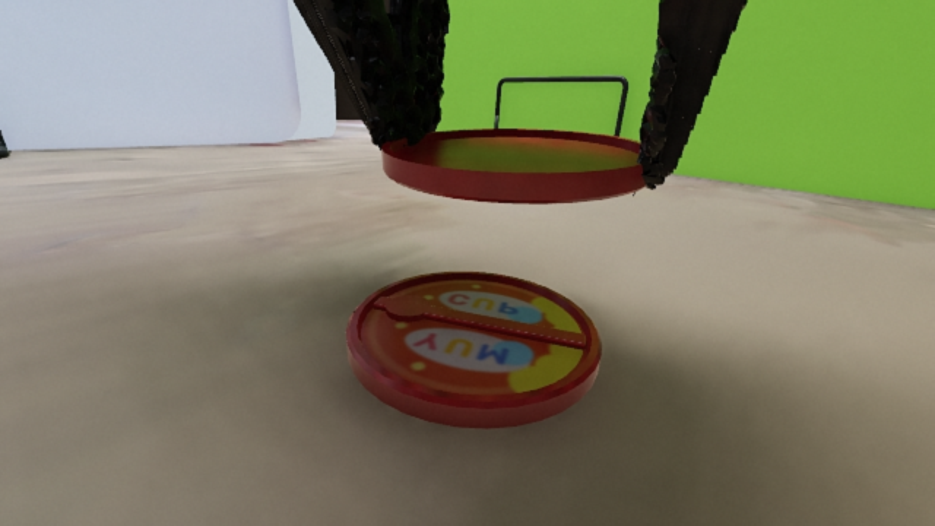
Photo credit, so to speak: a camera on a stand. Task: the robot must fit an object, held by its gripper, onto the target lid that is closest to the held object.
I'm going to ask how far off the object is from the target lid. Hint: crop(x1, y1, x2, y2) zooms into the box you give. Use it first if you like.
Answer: crop(200, 16, 710, 526)
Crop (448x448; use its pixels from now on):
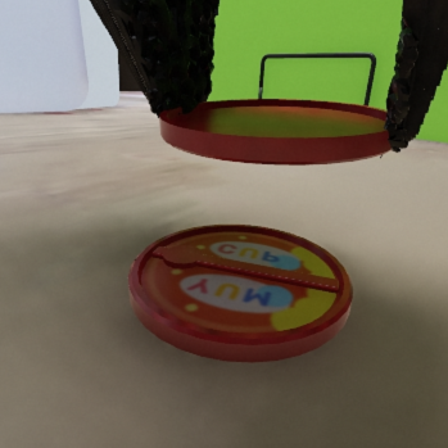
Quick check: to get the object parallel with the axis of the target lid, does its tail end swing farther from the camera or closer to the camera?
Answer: Farther
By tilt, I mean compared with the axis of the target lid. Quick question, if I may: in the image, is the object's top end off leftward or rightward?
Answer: It is off 3° leftward.
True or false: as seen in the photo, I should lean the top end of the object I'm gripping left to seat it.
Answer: False
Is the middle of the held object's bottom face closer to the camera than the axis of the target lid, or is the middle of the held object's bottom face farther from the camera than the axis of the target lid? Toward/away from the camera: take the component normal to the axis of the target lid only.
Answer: Farther
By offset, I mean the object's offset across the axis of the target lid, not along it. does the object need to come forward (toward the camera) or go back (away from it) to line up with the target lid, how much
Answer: forward, 8.0 mm
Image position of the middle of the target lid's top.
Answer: [240, 264]
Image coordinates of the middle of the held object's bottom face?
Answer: [276, 132]
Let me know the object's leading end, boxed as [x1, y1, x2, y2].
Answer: [161, 114, 399, 166]
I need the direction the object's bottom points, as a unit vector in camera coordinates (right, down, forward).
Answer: [0.00, 0.90, 0.43]
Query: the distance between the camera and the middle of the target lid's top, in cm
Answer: 7.9 cm
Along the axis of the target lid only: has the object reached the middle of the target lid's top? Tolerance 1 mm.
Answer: No
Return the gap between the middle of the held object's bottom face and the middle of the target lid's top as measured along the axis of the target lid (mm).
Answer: 29.2 mm
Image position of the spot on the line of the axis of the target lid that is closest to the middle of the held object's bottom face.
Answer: [249, 136]
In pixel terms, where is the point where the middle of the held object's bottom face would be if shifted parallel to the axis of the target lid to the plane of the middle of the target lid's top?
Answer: [265, 251]
